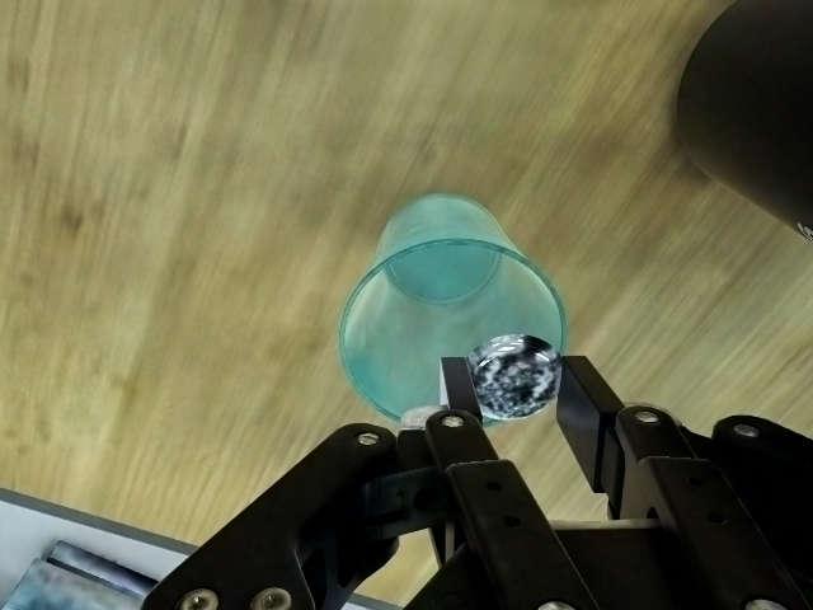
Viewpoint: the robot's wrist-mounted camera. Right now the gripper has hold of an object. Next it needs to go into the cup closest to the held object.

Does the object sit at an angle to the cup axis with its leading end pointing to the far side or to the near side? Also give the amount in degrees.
near side, 2 deg

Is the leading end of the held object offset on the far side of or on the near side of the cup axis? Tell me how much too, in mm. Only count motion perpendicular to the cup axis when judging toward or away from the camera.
near side, 5 mm

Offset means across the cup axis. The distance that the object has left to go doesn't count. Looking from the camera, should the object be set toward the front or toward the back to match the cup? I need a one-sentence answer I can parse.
It should be set toward the back.
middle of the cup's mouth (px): (452, 345)
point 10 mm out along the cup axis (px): (455, 362)
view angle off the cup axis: 33 deg
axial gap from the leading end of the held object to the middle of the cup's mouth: 30 mm
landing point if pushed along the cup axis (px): (497, 325)
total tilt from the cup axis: 2 deg
